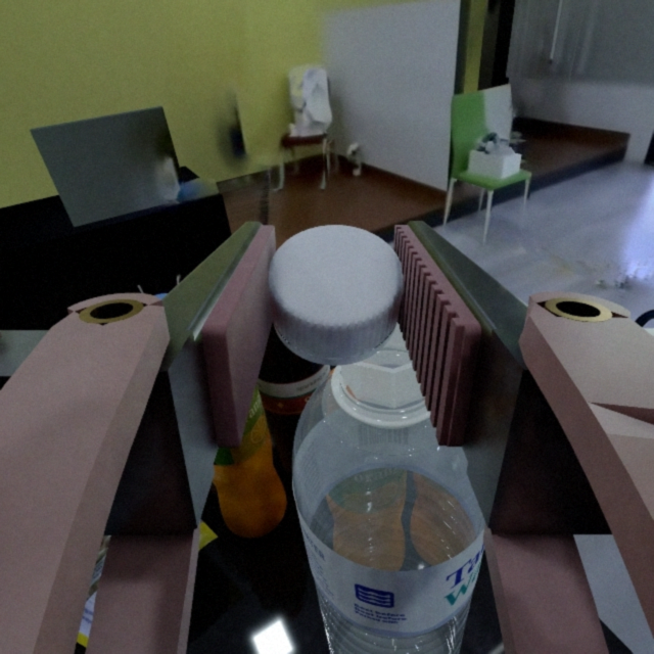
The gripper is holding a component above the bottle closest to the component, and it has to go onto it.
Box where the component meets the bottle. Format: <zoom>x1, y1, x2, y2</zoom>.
<zoom>80, 140, 460, 520</zoom>
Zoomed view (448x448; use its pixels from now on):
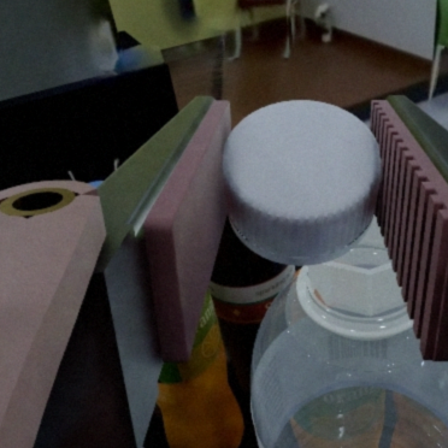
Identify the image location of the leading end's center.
(300, 202)
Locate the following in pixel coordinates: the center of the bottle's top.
(364, 234)
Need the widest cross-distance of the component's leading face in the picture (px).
147
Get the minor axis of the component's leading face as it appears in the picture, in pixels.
118
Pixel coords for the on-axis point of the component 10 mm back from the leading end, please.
(301, 170)
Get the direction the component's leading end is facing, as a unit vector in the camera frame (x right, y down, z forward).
[0.01, 0.57, 0.82]
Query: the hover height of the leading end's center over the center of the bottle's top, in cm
0.81
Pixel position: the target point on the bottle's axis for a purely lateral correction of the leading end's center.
(364, 202)
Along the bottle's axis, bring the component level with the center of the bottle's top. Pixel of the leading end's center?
(303, 233)
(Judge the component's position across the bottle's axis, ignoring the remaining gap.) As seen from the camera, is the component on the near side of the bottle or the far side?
far
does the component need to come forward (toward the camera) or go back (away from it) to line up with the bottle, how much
forward, 1.6 mm
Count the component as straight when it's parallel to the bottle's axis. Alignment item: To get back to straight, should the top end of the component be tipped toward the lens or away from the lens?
The top end should be tipped 19° away from the lens.
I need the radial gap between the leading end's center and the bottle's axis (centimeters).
1.30
